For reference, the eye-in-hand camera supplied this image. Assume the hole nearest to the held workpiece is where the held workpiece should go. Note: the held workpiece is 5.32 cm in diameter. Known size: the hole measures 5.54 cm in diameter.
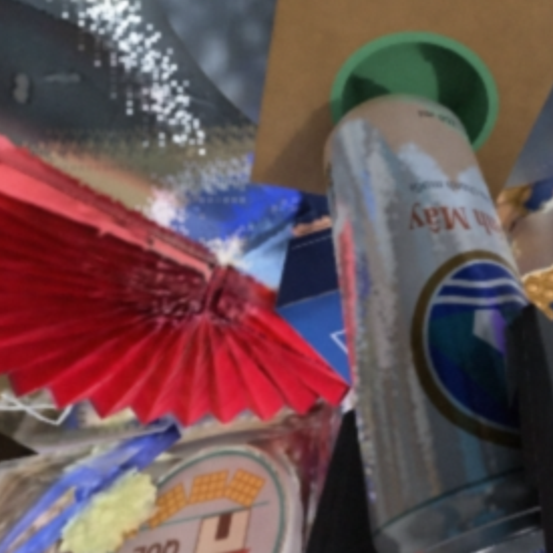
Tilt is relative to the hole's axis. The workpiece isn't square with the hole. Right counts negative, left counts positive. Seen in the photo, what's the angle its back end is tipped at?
-9.8°
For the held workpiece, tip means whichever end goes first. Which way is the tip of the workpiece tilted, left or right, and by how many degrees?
Left, 9.8 degrees
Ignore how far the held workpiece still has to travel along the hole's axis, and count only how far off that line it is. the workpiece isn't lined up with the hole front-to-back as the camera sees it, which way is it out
back, away from the camera
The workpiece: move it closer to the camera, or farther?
Closer
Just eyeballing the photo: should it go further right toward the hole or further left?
It should go further right.
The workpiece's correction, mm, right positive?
8.6 mm
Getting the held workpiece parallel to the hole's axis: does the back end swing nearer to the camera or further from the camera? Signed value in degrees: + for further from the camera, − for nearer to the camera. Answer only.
-10.3
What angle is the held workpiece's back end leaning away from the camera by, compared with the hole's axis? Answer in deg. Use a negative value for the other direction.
+10.3
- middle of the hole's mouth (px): (416, 109)
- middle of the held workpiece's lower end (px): (394, 139)
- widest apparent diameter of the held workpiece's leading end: 125 px
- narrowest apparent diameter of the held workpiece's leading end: 87 px
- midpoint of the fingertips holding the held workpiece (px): (460, 385)
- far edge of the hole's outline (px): (416, 167)
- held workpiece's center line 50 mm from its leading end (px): (421, 247)
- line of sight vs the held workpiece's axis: 45.5°
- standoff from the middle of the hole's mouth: 5.7 mm
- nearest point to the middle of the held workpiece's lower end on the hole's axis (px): (416, 117)
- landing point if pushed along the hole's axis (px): (394, 131)
